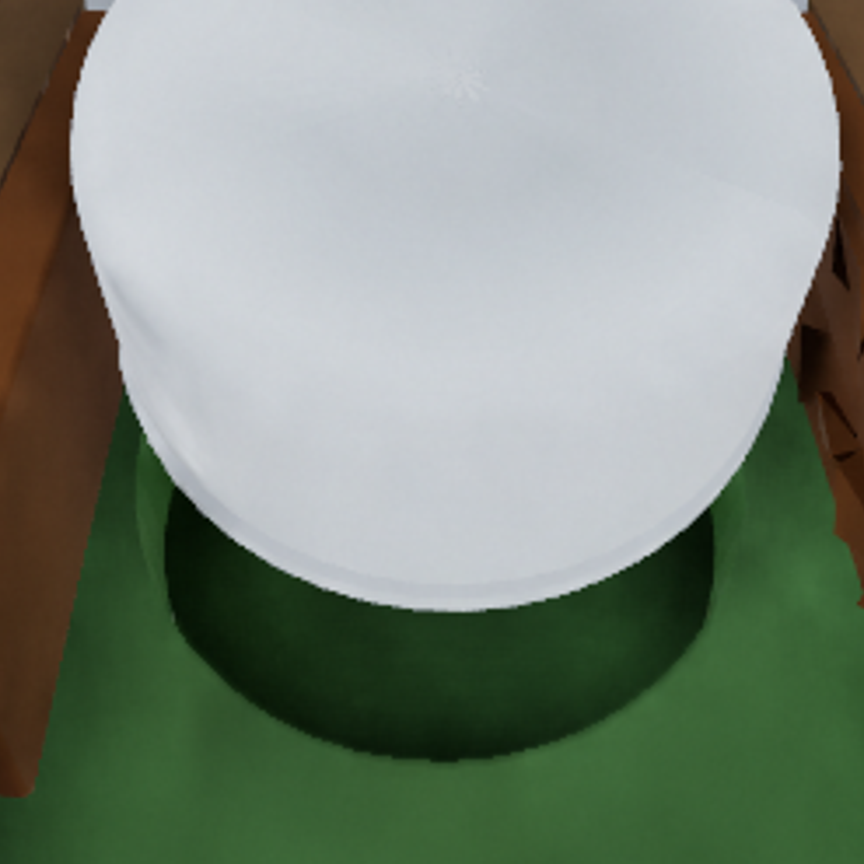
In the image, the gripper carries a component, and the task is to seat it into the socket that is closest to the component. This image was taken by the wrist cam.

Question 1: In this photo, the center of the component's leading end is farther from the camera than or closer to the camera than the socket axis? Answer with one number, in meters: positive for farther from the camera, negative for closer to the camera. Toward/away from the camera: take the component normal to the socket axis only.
0.001

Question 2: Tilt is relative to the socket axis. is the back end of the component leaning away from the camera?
no

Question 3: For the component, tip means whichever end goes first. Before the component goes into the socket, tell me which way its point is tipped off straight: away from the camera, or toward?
Away

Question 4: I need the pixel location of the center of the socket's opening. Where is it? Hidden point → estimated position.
x=439, y=467

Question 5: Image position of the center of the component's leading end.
x=450, y=300

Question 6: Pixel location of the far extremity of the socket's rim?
x=443, y=225

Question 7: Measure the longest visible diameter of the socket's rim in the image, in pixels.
610 px

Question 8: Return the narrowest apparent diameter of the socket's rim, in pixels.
533 px

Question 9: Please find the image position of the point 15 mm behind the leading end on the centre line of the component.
x=457, y=94

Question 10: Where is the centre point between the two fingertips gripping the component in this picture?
x=447, y=114

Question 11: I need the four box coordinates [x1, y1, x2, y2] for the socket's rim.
[135, 226, 744, 760]

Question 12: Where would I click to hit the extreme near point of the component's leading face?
x=447, y=616

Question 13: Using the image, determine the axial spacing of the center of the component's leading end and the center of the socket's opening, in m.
0.016 m

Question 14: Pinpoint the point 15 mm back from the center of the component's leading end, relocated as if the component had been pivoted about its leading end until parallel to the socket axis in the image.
x=454, y=79
